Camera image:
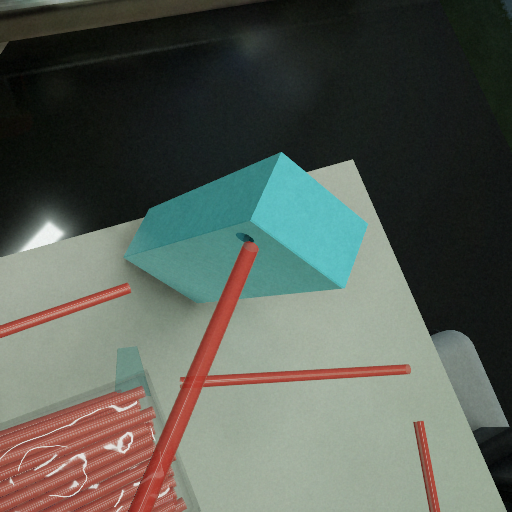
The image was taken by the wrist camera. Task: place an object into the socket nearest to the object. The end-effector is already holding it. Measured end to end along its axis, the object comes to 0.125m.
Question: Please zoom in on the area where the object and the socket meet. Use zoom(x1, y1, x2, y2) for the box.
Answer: zoom(170, 190, 320, 340)
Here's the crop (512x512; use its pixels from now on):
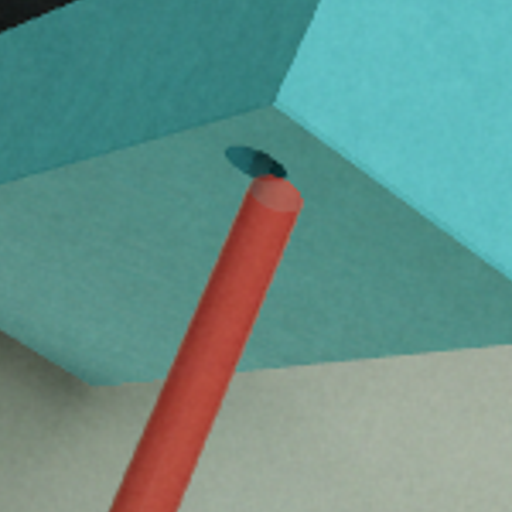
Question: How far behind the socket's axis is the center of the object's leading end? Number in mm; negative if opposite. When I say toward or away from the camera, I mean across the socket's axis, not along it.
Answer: -9.4
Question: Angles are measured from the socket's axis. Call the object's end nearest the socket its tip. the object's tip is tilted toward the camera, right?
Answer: no
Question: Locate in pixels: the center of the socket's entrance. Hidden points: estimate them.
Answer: [256, 164]
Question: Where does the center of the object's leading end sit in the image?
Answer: [276, 194]
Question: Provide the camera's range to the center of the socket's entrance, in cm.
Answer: 20.3 cm
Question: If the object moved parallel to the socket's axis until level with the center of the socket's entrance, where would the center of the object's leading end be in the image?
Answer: [299, 141]
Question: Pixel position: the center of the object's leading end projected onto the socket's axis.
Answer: [233, 214]
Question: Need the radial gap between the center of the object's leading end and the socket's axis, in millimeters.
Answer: 9.8
